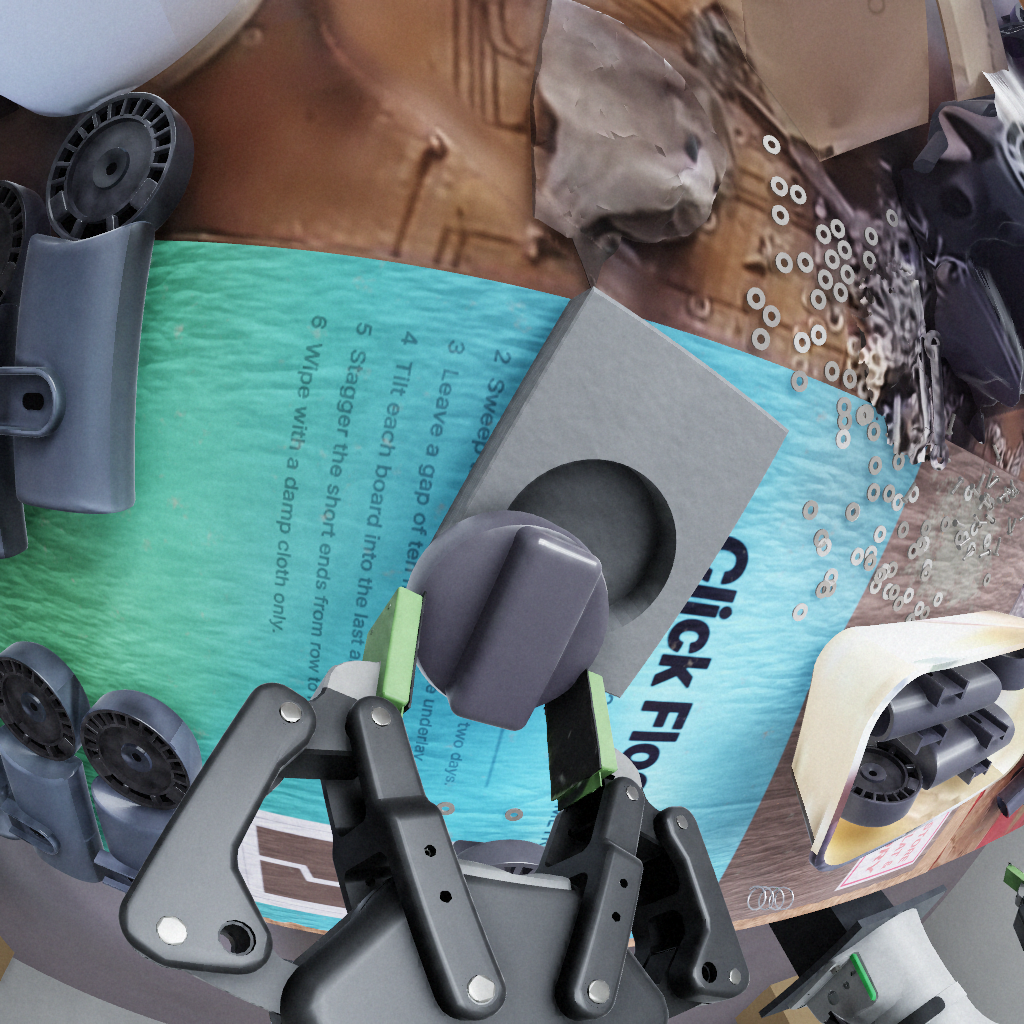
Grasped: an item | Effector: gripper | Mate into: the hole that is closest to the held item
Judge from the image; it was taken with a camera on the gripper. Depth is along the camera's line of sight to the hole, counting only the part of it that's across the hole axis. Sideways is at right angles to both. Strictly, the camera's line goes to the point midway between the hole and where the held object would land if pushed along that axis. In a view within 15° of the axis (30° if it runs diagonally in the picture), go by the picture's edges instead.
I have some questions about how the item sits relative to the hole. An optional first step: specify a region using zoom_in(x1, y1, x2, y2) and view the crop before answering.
zoom_in(280, 320, 830, 870)
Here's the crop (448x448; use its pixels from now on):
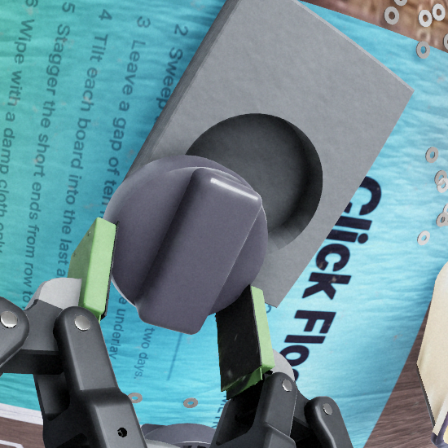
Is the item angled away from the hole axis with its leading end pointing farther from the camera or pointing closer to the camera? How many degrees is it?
1° farther
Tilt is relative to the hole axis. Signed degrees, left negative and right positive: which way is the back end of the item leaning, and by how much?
+10°
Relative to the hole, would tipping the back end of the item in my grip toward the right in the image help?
No
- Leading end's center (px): (180, 233)
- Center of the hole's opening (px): (251, 190)
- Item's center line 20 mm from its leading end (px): (194, 252)
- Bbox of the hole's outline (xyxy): [174, 113, 322, 259]
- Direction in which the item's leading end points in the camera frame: [-0.26, -0.16, 0.95]
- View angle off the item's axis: 24°
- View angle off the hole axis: 25°
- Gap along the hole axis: 7.4 mm
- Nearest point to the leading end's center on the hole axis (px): (256, 196)
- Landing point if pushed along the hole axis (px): (178, 225)
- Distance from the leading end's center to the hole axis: 32.9 mm
